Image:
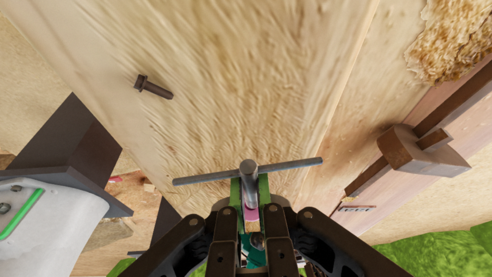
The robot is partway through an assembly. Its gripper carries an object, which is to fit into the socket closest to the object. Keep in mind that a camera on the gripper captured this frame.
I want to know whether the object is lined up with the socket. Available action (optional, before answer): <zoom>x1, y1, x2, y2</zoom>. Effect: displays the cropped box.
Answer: <zoom>210, 150, 310, 250</zoom>
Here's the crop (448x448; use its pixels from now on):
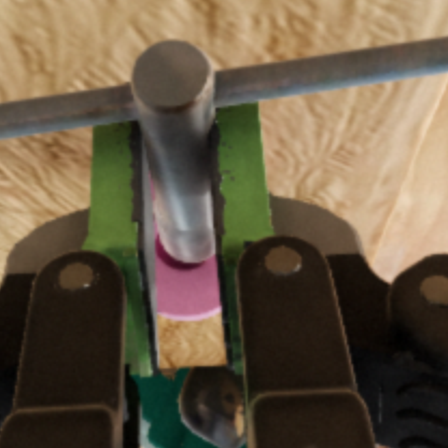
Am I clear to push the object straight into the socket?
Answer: Not yet. Swing the object's rear end 10.5° toward the bottom of the picture, pivoting on its leading end. Shift the object 1.8 mm to the left. Then slide it straight in.
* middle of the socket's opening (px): (184, 235)
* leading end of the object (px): (191, 230)
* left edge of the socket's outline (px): (150, 235)
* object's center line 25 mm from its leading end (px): (186, 191)
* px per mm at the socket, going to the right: 4.3
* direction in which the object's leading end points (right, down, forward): [0.07, 0.57, 0.82]
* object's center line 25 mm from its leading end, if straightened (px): (190, 215)
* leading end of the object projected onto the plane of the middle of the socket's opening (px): (192, 235)
